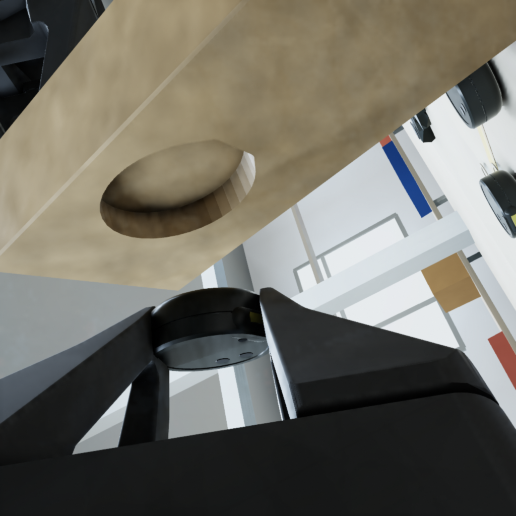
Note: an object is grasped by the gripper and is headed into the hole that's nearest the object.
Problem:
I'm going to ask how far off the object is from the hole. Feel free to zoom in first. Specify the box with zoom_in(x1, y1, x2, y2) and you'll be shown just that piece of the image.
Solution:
zoom_in(30, 70, 350, 390)
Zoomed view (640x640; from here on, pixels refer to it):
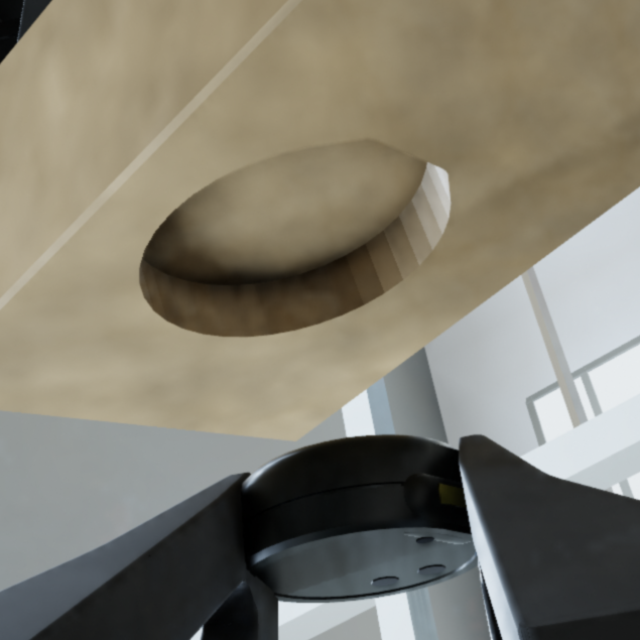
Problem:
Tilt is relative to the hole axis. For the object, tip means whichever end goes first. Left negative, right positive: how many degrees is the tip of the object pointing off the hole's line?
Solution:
11.3°
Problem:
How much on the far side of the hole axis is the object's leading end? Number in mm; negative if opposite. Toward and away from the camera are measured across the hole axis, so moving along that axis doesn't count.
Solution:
+21
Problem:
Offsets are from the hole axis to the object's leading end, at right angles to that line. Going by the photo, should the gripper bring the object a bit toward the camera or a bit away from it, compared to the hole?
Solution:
A bit toward the camera, 21 mm.
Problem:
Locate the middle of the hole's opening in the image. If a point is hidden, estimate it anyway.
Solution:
(302, 248)
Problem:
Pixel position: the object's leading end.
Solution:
(354, 465)
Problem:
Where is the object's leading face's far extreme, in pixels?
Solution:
(367, 499)
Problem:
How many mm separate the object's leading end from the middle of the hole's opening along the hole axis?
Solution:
18 mm
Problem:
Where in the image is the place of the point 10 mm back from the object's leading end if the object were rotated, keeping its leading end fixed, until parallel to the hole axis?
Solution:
(381, 542)
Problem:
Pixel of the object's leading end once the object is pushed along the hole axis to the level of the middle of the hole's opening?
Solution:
(310, 338)
